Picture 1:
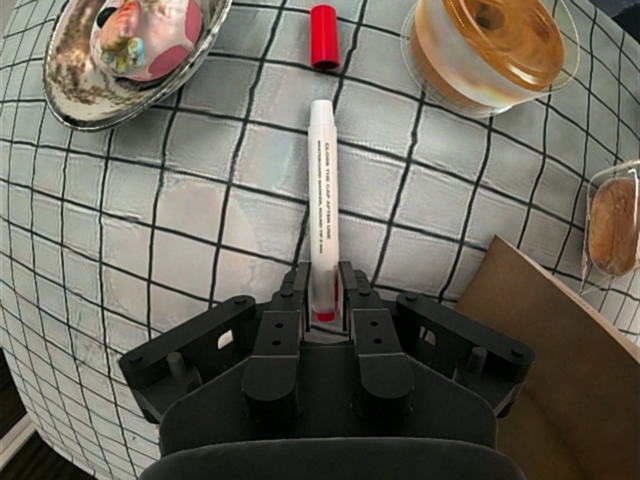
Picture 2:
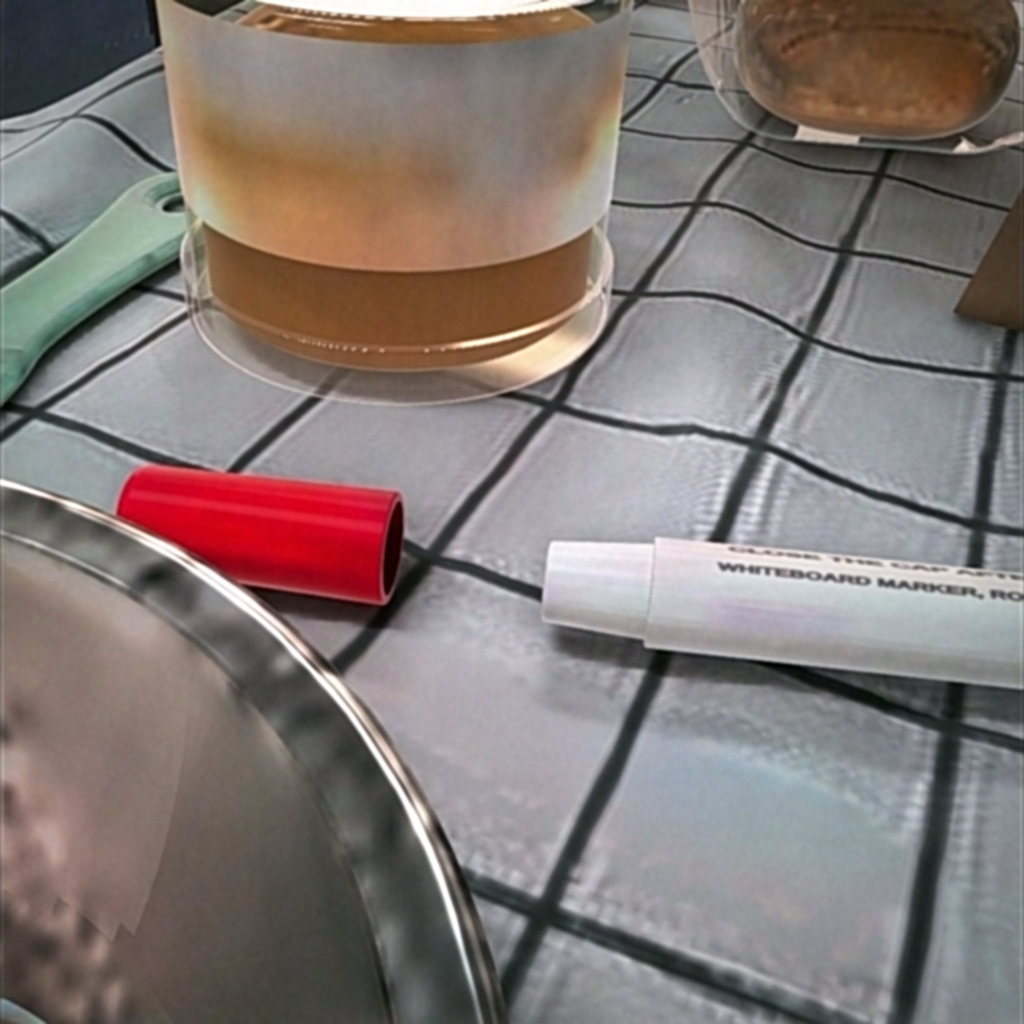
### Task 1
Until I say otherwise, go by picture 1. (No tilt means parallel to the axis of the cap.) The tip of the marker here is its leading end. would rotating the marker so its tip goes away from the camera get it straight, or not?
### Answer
no
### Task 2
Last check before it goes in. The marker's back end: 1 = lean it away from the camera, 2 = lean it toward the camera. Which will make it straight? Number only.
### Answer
1
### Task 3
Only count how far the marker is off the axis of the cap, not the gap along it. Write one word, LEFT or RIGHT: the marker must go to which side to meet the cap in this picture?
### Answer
RIGHT
